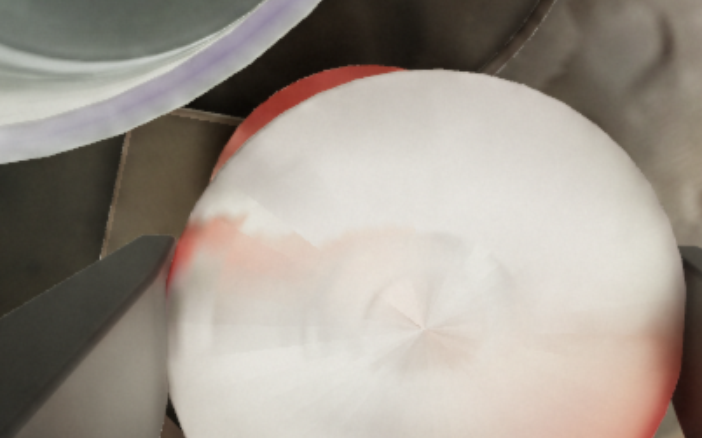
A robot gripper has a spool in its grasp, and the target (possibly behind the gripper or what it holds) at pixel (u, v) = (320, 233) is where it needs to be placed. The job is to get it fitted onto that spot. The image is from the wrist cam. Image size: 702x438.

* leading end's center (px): (363, 222)
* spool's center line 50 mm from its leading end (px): (398, 294)
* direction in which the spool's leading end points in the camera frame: [0.00, -0.10, 0.99]
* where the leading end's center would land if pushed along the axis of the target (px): (359, 215)

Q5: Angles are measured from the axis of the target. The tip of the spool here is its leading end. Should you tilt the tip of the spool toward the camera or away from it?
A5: toward

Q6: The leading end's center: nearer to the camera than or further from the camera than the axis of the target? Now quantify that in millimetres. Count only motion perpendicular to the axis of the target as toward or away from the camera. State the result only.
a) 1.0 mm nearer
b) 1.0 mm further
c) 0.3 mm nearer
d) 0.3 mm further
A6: a
